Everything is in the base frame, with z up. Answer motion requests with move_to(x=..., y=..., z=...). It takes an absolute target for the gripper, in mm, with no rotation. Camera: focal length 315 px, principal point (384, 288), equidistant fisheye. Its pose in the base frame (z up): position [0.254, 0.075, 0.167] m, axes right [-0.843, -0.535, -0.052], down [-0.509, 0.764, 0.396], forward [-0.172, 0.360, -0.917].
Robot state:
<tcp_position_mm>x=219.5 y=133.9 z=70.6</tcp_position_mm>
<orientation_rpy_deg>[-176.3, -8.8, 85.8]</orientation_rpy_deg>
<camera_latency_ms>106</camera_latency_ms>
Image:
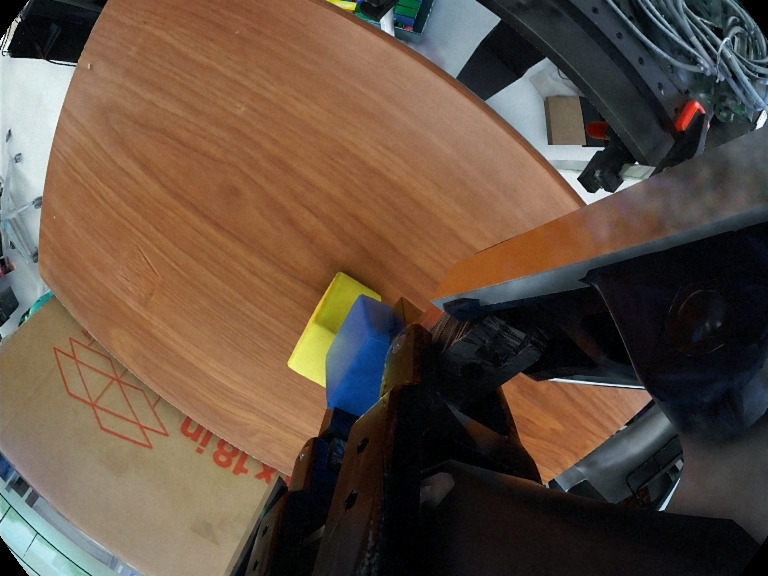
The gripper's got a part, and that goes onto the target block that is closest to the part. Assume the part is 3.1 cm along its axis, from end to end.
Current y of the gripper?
133.9 mm
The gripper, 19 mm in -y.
move_to(x=219.5, y=114.9, z=70.6)
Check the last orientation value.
[-176.3, -8.8, 85.8]
